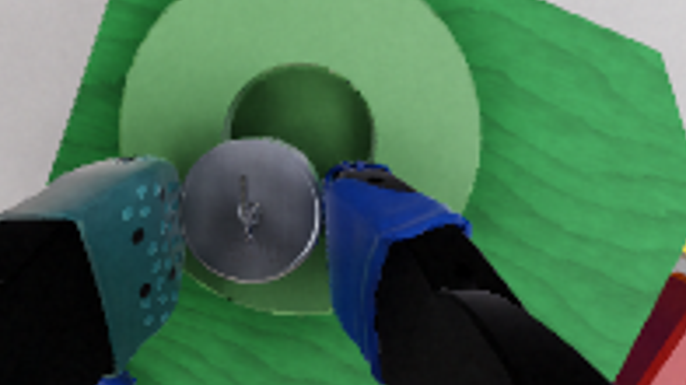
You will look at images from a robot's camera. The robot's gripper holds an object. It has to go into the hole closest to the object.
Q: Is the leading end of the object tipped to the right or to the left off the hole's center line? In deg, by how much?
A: 1° right
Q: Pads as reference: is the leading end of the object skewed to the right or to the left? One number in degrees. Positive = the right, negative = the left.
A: 1
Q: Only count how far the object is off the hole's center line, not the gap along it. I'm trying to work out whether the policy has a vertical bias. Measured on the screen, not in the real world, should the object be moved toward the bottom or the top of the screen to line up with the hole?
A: Top
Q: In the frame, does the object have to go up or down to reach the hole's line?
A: It has to go up in the frame.
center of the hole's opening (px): (299,142)
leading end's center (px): (258,202)
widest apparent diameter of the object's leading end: 132 px
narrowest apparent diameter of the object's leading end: 129 px
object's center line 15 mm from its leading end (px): (249,213)
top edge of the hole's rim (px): (298,62)
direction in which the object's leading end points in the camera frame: [0.03, -0.17, 0.98]
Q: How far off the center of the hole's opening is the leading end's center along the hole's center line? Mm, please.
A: Unclear from nearly end-on: roughly 0 to 6 mm. A side view would settle it.
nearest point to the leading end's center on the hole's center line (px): (298,143)
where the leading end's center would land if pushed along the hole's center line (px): (259,200)
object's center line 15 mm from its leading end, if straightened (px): (250,215)
